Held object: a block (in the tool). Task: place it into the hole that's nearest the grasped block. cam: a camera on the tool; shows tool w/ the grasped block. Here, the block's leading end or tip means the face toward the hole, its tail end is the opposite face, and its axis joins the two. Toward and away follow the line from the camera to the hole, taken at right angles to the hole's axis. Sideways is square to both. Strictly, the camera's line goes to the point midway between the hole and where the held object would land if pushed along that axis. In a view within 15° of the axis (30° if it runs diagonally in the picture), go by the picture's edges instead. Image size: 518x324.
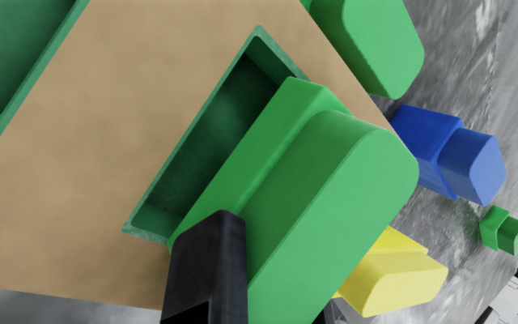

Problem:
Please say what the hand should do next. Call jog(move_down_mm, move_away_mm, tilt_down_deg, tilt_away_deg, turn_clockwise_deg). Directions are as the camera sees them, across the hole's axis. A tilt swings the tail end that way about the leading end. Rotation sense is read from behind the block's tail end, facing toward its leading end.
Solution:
jog(-1.6, -12.7, -5, 5, 0)
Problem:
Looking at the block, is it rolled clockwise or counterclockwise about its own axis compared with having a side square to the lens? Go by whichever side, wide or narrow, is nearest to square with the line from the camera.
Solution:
counterclockwise
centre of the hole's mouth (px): [232, 155]
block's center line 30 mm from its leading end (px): [313, 235]
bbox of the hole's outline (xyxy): [128, 33, 316, 252]
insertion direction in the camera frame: [-0.53, -0.36, 0.77]
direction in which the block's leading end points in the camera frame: [-0.42, -0.38, 0.82]
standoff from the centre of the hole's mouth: 4 mm
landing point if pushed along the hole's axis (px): [254, 177]
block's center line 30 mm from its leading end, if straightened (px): [325, 231]
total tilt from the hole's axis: 7 degrees
